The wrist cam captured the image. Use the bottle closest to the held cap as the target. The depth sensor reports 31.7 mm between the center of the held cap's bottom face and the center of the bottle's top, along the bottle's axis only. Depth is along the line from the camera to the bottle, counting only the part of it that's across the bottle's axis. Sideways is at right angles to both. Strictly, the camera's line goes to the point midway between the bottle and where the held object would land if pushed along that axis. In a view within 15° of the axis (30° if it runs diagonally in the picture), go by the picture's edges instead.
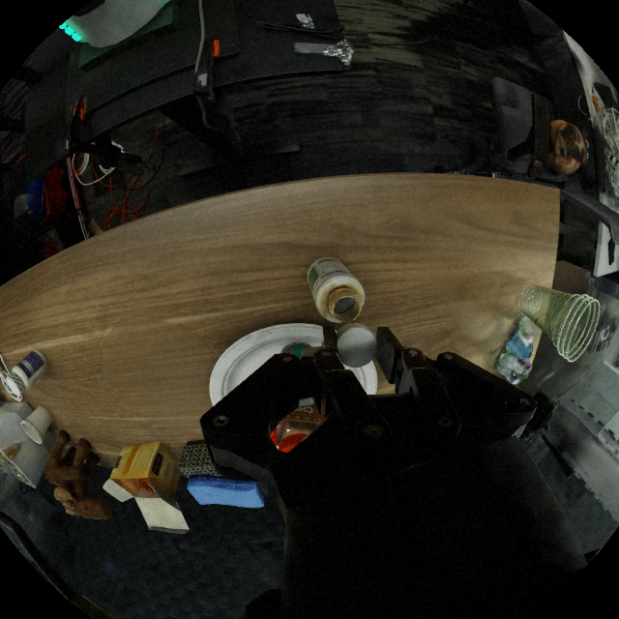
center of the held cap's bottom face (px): [353, 343]
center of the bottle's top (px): [346, 309]
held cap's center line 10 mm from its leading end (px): [356, 347]
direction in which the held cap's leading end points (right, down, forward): [-0.03, -0.15, 0.99]
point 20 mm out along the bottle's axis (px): [353, 321]
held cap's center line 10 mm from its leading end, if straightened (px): [357, 351]
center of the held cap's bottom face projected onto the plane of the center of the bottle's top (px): [343, 322]
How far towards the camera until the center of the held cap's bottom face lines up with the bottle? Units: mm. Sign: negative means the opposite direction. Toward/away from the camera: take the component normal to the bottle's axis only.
8.1
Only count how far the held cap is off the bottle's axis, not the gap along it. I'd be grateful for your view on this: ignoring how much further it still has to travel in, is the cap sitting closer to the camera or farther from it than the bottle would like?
farther
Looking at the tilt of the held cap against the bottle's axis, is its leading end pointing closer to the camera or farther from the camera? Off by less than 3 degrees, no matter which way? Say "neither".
farther
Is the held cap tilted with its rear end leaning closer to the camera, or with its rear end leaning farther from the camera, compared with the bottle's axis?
closer
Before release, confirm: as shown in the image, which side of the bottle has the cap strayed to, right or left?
Left
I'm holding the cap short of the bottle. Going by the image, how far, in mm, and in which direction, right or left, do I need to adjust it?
6.9 mm, right
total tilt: 15 degrees
